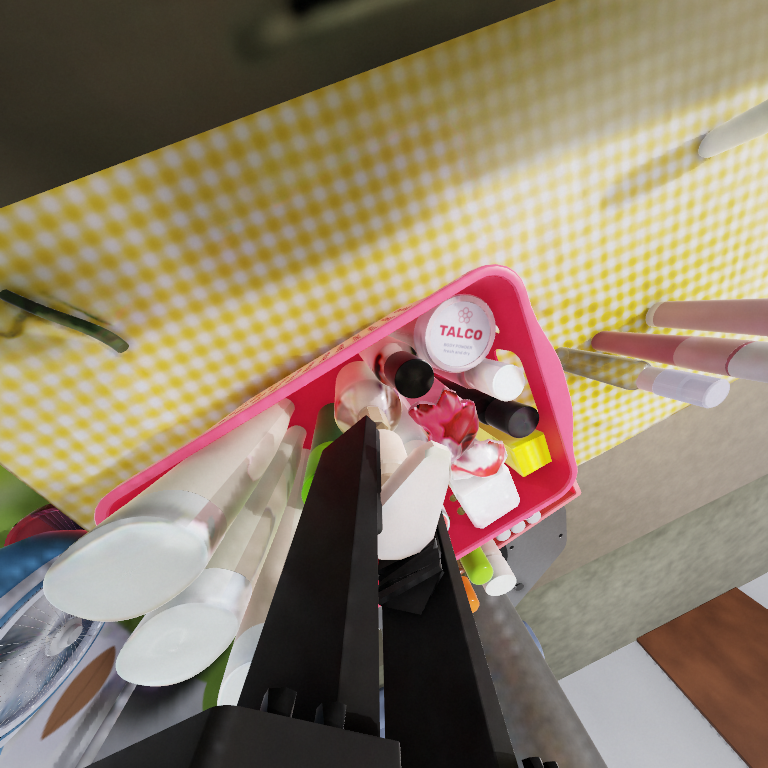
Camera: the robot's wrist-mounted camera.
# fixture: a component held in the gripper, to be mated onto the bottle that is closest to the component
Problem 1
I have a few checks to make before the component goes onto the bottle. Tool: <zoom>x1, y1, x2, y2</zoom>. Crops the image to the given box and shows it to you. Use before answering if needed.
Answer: <zoom>250, 370, 490, 610</zoom>
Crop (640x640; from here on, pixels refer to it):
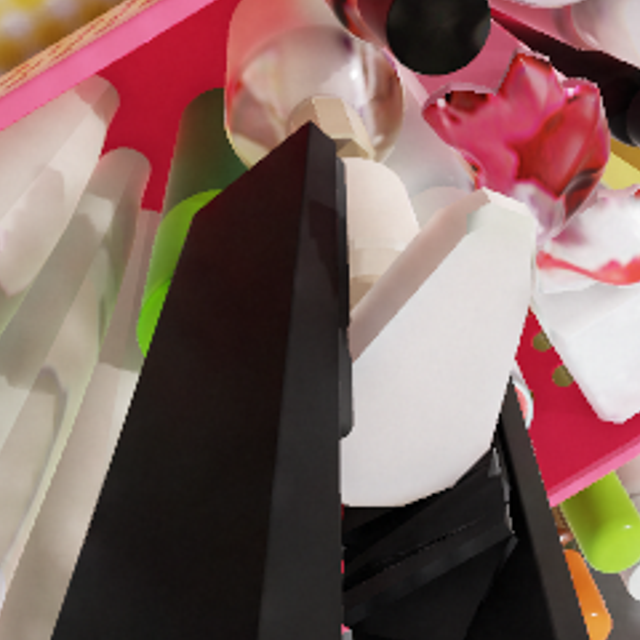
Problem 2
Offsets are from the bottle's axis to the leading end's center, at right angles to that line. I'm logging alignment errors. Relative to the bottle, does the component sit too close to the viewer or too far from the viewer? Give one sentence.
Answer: It sits too close to the viewer.
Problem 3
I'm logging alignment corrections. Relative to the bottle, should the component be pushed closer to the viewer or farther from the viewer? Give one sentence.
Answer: It should be pushed farther from the viewer.
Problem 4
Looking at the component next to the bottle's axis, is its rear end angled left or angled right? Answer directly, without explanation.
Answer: Left
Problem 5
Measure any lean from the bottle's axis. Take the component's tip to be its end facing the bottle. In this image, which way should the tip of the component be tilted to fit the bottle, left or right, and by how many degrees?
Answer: Left, 4.3 degrees
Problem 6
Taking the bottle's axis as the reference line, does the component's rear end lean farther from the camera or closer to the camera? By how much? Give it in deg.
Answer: 3.2° farther
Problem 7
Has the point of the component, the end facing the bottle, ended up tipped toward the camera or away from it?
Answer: Toward the camera
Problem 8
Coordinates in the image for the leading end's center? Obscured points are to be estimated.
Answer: (347, 210)
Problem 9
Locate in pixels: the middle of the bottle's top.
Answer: (337, 166)
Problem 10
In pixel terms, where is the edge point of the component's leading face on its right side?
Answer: (407, 194)
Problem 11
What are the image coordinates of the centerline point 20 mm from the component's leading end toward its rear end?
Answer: (360, 288)
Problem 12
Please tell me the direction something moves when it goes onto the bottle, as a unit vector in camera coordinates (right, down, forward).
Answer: [-0.18, -0.31, 0.93]
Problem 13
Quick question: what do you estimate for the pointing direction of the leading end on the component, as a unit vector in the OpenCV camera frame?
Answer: [-0.12, -0.38, 0.92]
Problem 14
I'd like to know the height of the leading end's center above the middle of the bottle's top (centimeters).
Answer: 3.31
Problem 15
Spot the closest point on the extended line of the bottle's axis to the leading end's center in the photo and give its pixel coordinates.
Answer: (362, 250)
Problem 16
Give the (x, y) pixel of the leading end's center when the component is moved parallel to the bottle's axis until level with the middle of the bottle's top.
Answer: (325, 132)
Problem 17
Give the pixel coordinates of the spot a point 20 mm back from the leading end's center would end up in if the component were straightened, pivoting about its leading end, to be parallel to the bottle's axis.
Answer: (368, 280)
